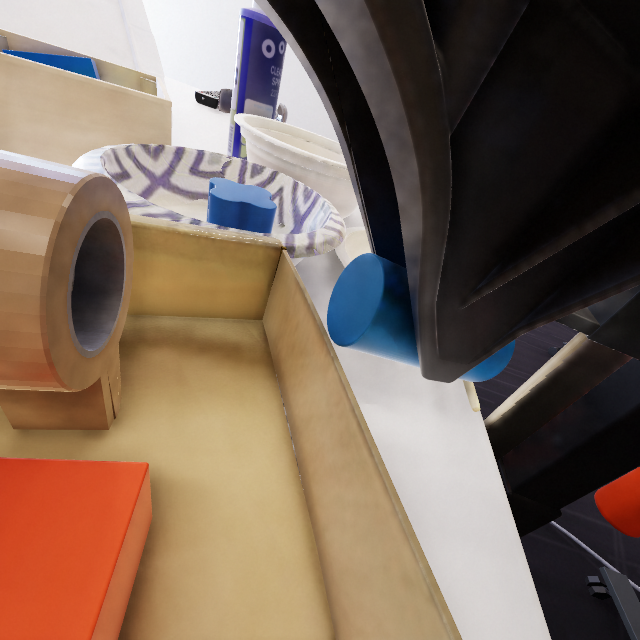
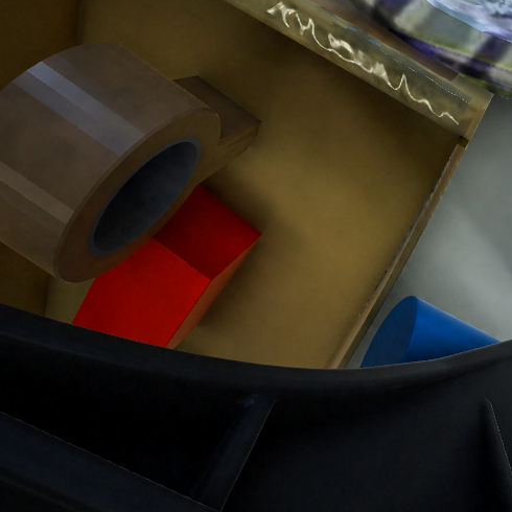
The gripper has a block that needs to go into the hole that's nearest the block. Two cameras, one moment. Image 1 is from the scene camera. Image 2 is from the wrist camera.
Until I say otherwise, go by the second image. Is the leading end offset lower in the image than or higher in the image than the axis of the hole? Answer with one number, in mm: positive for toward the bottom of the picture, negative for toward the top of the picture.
-0.6
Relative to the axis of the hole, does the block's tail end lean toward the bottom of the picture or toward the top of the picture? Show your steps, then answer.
Leading end at (382, 353)
10 mm back along its center line: (420, 371)
If it were straight, that would be at (418, 378)
The difference has a component of 6.6 px toward the top of the picture
At about 4.53 px/mm, that's 6.6 / 4.53 = 1.5 mm
Its tail end leans asin(1.5 / 10) = 9° that way, so its leading end points toward the bottom of the picture
So: Up
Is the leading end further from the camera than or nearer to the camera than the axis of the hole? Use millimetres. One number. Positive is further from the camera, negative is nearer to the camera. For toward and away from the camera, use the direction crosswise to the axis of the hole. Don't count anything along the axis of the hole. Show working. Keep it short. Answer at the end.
The second image: leading end at (382, 353), hole at (149, 196)
The first image: leading end at (351, 298), hole at (102, 285)
Let g be the gap along the axis, d the offset away from the second image's camera, and s the offset downward in the second image
s ≈ -0.6 mm
In the second image it looks 57.8 mm out along the axis: 0.95 g + 0.32 d = 57.8
In the first image it looks -6.1 mm across the axis (down is positive): 0.99 d - 0.15 s = -6.1
Solving: g = 62.9 mm, d = -6.3 mm
So: -6.3
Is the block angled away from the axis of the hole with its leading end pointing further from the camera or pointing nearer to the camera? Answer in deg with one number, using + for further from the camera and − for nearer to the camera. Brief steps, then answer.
If it were straight, the block would be seen about 99° from end-on
It's seen about 106° from end-on
Its tail end leans 106 - 99 = 7° further from the camera, so its leading end points nearer to the camera
So: -7
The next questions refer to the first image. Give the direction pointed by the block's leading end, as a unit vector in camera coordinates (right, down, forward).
[-0.86, -0.27, -0.43]
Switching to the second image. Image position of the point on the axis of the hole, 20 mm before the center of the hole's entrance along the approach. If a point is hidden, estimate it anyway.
(224, 247)
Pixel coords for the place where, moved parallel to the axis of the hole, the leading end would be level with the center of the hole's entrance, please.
(142, 188)
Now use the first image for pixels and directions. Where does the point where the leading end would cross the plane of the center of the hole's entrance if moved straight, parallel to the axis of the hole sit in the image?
(108, 259)
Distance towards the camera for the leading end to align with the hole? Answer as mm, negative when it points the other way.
1.7
